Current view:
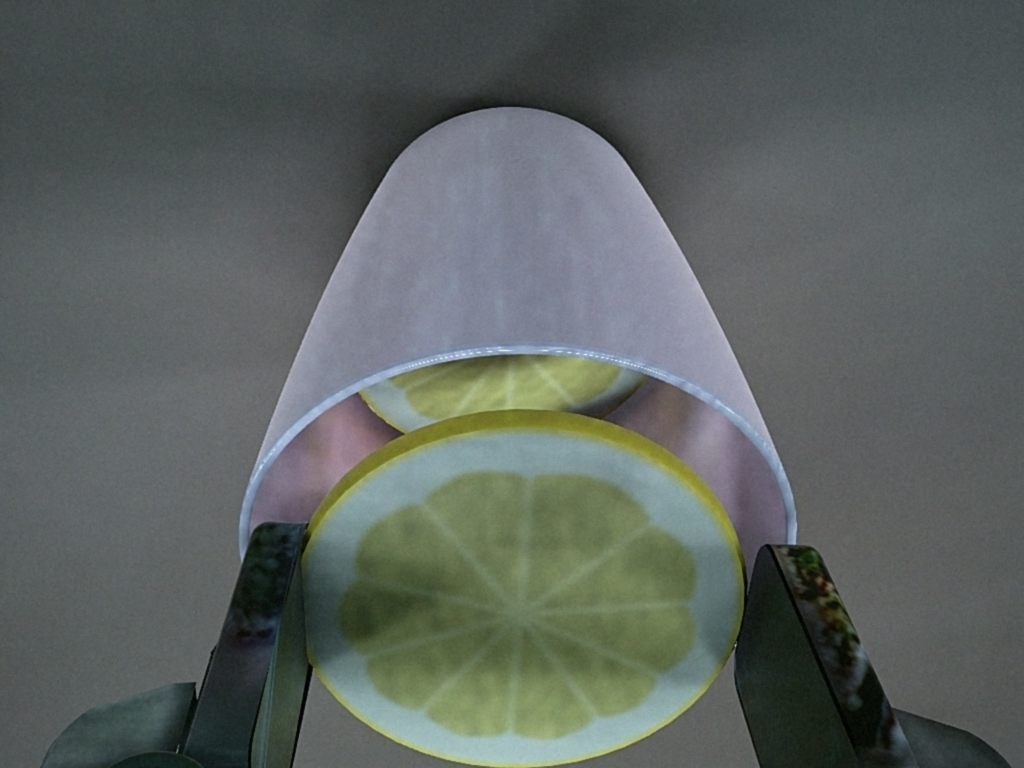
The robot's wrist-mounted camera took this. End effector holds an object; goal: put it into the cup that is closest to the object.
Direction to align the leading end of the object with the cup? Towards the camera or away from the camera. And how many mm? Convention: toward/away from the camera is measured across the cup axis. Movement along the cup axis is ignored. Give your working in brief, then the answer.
Leading end at (519, 596), cup at (518, 565)
Gap along the axis ≈ 6.4 mm
Pushed straight in, it lands at (518, 558)
Its miss has a component of 6.9 px towards the camera
Scale that way ≈ 4.92 px/mm
Offset = 6.9 / 4.92 = 1.4 mm
Answer: Away, 1.4 mm

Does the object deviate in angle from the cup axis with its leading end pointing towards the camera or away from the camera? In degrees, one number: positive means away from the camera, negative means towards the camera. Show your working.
If it were straight, the object would be seen about 51° from end-on
It's seen about 42° from end-on
Its rear end leans 51 - 42 = 9° towards the camera, so its leading end points away from the camera
Answer: 9

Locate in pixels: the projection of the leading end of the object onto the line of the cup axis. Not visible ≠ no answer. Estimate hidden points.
(519, 602)
